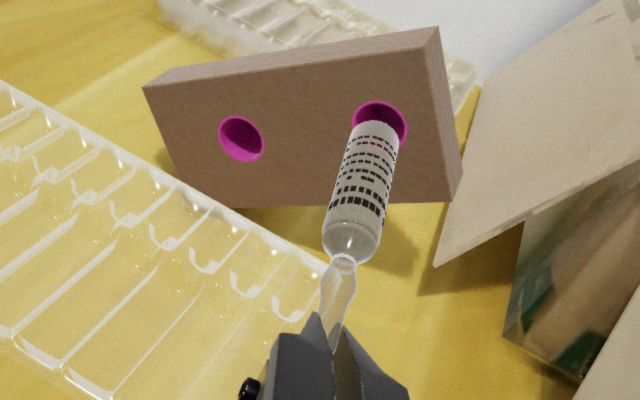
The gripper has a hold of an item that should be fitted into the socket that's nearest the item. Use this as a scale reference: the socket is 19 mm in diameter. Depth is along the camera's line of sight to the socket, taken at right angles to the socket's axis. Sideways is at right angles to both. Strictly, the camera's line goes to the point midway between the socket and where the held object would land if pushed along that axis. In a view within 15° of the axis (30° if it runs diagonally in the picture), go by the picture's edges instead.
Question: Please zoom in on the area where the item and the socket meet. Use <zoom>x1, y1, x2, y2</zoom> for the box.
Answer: <zoom>250, 100, 470, 320</zoom>
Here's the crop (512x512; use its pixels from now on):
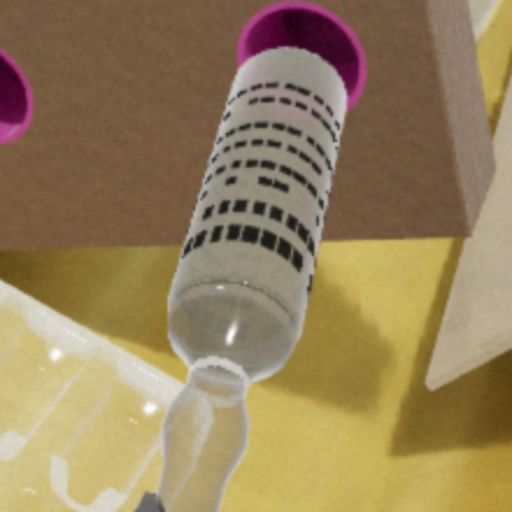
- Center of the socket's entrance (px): [300, 64]
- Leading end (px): [290, 90]
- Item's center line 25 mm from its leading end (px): [265, 193]
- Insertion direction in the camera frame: [0.37, -0.52, 0.77]
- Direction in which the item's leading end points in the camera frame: [0.21, -0.66, 0.72]
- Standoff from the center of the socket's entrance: 5 mm
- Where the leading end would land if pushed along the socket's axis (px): [299, 77]
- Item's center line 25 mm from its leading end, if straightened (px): [238, 169]

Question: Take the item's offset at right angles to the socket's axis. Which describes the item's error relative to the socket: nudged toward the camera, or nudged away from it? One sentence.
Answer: It's nudged away from the camera.

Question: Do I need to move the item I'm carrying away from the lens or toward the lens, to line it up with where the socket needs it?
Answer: I need to move it toward the lens.

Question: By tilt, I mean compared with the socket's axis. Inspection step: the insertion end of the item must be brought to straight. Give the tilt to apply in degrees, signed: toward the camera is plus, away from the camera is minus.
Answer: -3°

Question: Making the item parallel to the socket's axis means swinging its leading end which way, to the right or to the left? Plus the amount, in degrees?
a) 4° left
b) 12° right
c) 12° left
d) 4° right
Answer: b

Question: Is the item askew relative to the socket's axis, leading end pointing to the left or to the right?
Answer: Left
